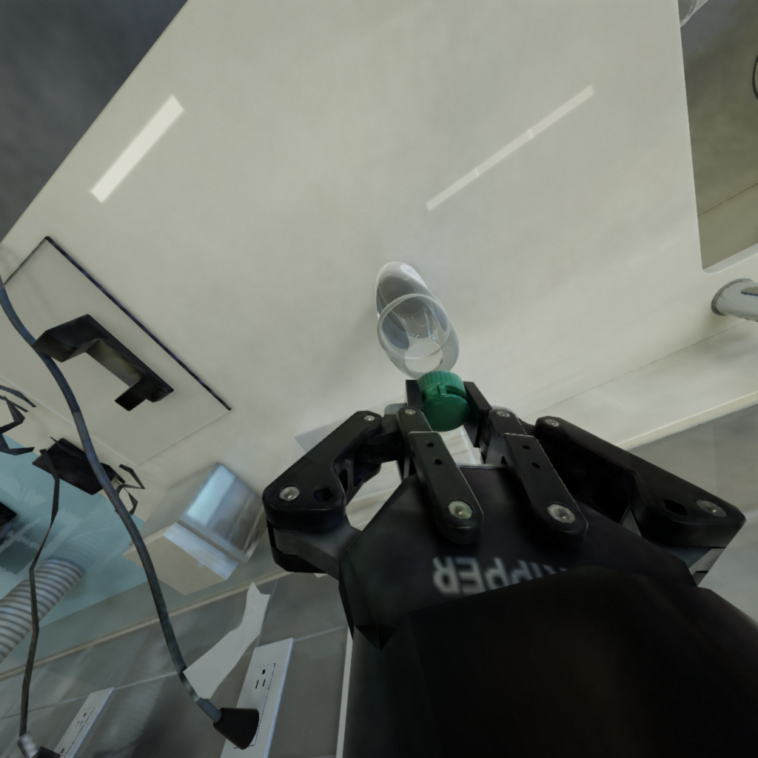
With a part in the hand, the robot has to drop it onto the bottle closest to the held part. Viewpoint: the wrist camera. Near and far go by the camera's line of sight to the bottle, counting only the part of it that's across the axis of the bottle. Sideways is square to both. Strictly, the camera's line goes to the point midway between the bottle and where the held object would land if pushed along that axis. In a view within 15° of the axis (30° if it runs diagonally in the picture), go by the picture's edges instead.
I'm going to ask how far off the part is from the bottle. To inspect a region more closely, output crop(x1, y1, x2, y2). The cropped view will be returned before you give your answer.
crop(370, 310, 500, 440)
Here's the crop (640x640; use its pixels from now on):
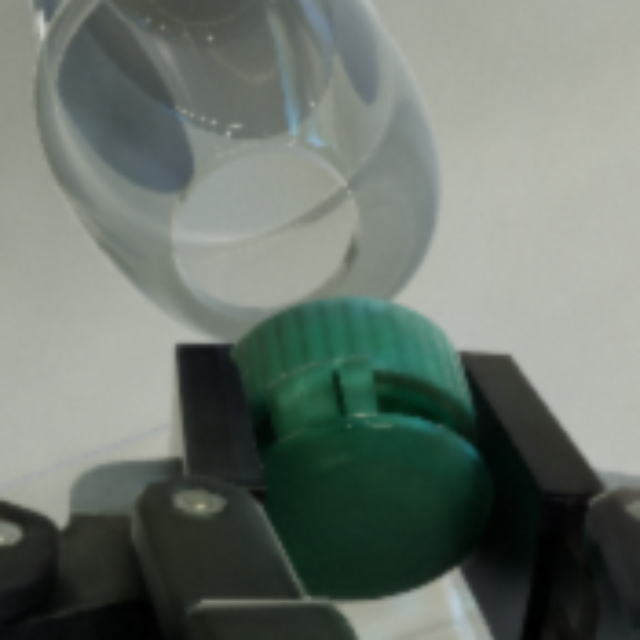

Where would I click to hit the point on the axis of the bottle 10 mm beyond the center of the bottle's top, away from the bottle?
(272, 260)

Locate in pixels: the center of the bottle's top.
(262, 226)

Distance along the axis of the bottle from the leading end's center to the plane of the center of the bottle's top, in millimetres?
18.9 mm

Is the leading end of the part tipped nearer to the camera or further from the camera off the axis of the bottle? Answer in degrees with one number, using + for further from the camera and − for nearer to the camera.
-10

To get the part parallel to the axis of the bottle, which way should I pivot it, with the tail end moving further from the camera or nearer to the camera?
nearer

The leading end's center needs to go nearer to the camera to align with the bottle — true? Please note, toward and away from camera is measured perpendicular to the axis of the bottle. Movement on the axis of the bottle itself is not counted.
yes

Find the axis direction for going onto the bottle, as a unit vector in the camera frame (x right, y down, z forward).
[0.02, -0.48, 0.88]

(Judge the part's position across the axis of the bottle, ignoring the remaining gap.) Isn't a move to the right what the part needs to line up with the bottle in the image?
No

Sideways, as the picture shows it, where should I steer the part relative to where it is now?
Further left

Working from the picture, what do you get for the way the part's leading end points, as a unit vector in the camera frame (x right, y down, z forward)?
[0.03, -0.63, 0.77]

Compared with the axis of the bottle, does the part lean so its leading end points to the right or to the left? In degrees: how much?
right, 4°

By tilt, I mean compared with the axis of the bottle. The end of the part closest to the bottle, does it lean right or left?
It leans right.

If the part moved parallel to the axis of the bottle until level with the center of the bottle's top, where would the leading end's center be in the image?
(312, 320)

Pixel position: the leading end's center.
(336, 393)

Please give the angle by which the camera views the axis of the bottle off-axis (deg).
25°
